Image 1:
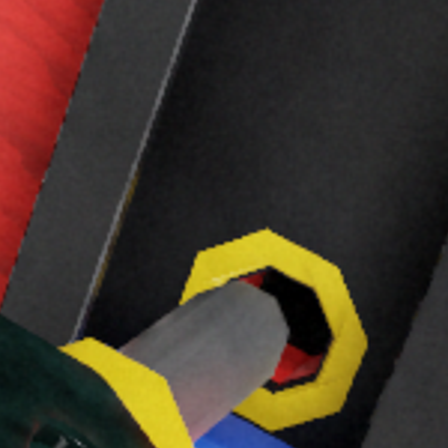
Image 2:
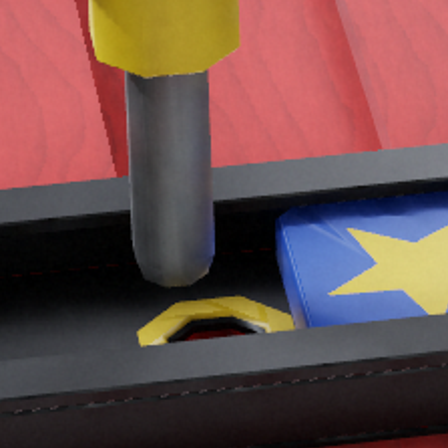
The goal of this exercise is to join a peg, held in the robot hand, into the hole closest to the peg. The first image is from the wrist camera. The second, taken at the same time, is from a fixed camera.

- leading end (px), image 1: [249, 323]
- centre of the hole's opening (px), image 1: [269, 331]
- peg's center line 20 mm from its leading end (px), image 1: [152, 399]
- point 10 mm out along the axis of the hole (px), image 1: [223, 365]
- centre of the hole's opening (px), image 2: [218, 341]
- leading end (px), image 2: [174, 271]
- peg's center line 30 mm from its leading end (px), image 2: [164, 41]
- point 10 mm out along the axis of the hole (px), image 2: [215, 267]
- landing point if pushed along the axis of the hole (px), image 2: [177, 342]
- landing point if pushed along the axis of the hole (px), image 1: [292, 292]

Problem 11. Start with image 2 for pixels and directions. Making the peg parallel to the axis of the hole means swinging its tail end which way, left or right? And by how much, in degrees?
0 degrees

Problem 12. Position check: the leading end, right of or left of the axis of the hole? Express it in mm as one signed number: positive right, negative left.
-5

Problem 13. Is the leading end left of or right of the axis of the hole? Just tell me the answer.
left
